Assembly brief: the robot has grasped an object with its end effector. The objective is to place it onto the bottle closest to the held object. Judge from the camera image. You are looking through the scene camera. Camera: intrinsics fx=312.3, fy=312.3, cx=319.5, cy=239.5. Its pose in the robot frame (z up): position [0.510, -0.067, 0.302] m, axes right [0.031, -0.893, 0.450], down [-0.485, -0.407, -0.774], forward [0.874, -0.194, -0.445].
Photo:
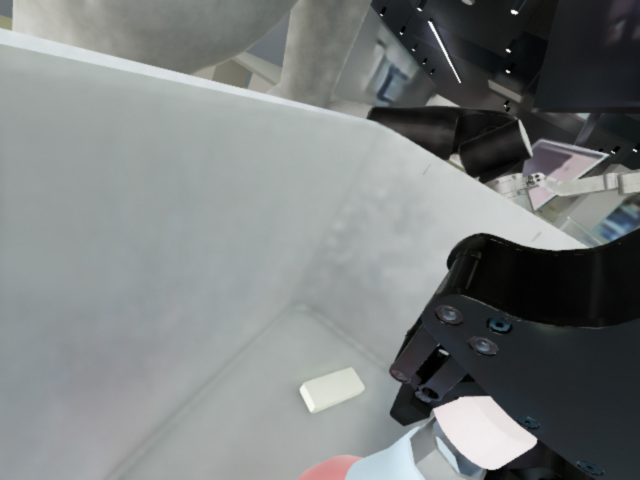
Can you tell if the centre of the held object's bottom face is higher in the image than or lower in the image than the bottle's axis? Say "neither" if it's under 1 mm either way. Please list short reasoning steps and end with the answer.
Leading end at [466, 422], bottle at [458, 445]
Gap along the axis ≈ 9.1 mm
Pushed straight on, it lands at [450, 434]
Its miss has a component of 12.8 px up in the image
Scale that way ≈ 3.39 px/mm
Offset = 12.8 / 3.39 = 3.8 mm
=> higher

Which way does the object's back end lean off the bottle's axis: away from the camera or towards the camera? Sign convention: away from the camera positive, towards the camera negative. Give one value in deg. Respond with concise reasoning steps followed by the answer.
Leading end at [466, 422]
10 mm back along its center line: [485, 407]
If it were straight, that would be at [485, 407]
The difference has a component of 0.0 px away from the camera
At about 1.43 px/mm, that's 0.0 / 1.43 = 0.0 mm
Its back end leans asin(0.0 / 10) = 0° that way
=> 0

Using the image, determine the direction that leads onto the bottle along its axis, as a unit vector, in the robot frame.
[0.00, 0.00, -1.00]

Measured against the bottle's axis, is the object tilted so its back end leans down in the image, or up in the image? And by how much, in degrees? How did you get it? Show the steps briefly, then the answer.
Leading end at [466, 422]
10 mm back along its center line: [485, 407]
If it were straight, that would be at [485, 407]
The difference has a component of 0.2 px down in the image
At about 3.58 px/mm, that's 0.2 / 3.58 = 0.1 mm
Its back end leans asin(0.1 / 10) = 1° that way, so its leading end points up in the image
=> down, 1 degree

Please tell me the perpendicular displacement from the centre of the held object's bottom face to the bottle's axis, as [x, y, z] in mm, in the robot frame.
[-3.2, -2.0, 0.0]

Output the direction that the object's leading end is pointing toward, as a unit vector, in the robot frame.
[0.00, 0.01, -1.00]

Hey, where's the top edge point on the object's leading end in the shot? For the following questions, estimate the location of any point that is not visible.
[437, 384]

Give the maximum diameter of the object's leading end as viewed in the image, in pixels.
104 px

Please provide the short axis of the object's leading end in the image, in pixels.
45 px

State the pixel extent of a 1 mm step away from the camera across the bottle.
1.6

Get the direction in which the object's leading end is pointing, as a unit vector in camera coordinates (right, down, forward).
[-0.45, 0.77, 0.45]

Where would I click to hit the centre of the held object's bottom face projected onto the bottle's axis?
[474, 432]
